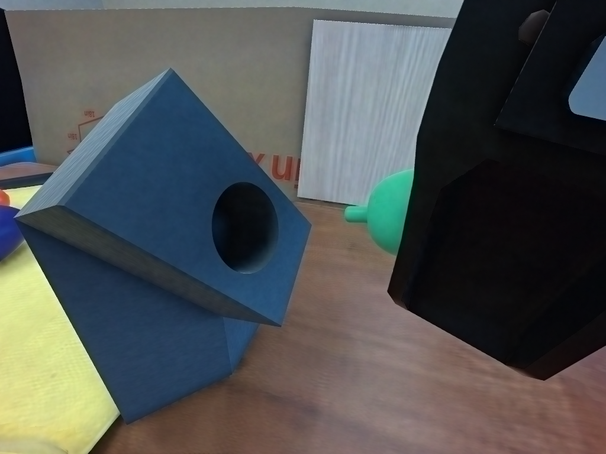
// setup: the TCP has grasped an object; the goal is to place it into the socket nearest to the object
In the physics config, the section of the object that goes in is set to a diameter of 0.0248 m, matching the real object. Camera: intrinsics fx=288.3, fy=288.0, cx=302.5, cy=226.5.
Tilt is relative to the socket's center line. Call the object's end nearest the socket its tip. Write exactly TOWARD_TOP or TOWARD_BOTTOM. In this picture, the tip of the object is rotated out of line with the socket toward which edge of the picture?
TOWARD_TOP
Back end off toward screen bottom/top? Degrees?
Toward screen bottom, 6°
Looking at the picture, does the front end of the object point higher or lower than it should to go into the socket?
higher
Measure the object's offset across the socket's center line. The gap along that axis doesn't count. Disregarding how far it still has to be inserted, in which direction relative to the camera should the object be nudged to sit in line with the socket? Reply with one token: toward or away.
toward
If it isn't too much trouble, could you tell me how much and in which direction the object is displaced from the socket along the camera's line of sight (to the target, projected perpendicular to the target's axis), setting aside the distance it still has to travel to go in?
7.6 mm away from the camera
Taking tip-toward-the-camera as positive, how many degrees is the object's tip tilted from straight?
6 degrees
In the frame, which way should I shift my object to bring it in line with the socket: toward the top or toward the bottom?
bottom
